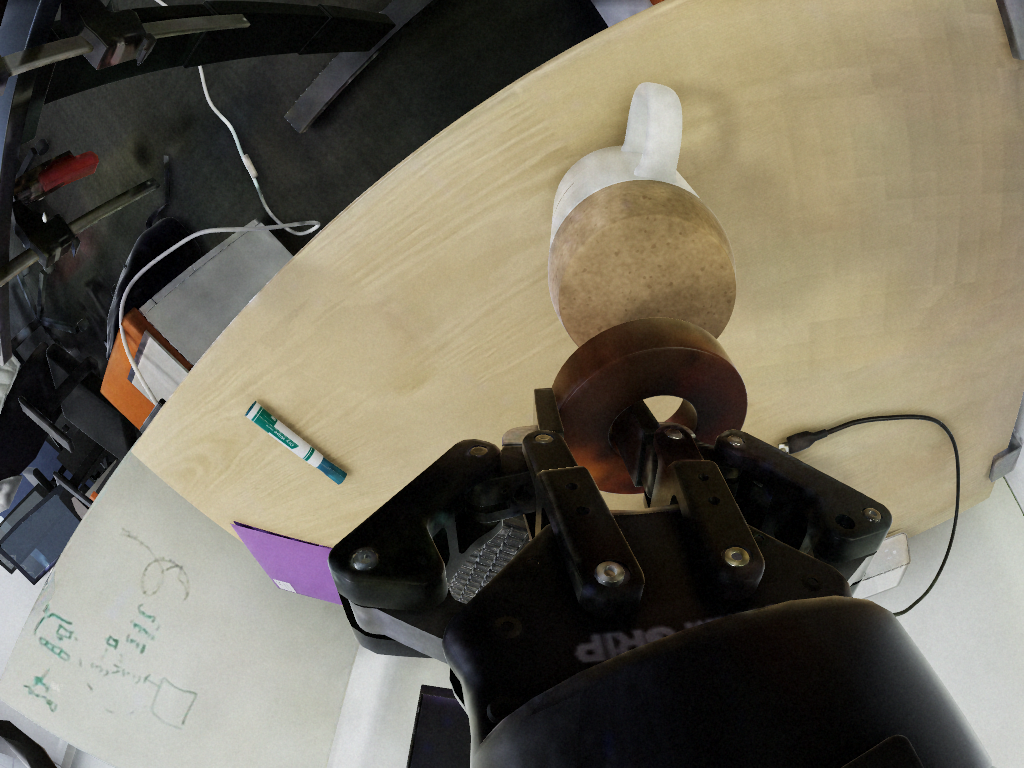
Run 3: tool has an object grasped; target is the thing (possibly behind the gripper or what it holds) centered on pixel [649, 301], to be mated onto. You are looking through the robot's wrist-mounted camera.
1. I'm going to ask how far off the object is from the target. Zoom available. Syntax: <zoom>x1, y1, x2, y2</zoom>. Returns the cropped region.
<zoom>420, 190, 830, 600</zoom>
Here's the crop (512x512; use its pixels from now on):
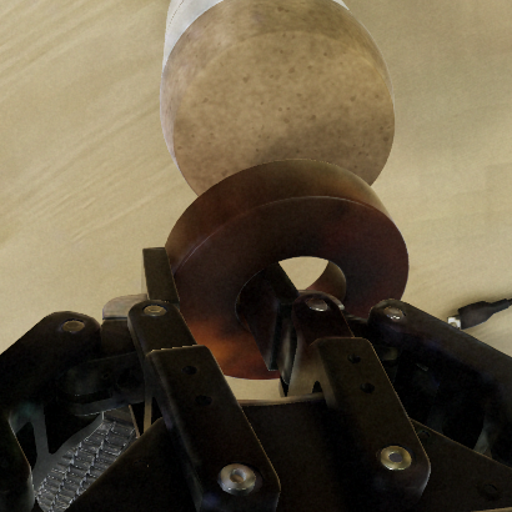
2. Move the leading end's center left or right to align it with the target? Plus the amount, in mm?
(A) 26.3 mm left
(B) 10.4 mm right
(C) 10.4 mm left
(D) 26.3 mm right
B
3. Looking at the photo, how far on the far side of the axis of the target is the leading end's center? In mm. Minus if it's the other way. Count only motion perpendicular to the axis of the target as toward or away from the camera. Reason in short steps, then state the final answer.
Leading end at (278,260), target at (285,138)
Gap along the axis ≈ 28.1 mm
Pushed straight on, it lands at (269,207)
Its miss has a component of 64.0 px to the far side
Scale that way ≈ 2.43 px/mm
Offset = 64.0 / 2.43 = 26.3 mm
Answer: 26.3
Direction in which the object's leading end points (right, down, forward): [-0.01, -0.63, 0.78]
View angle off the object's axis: 44°
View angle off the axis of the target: 31°
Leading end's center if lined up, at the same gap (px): (298,187)
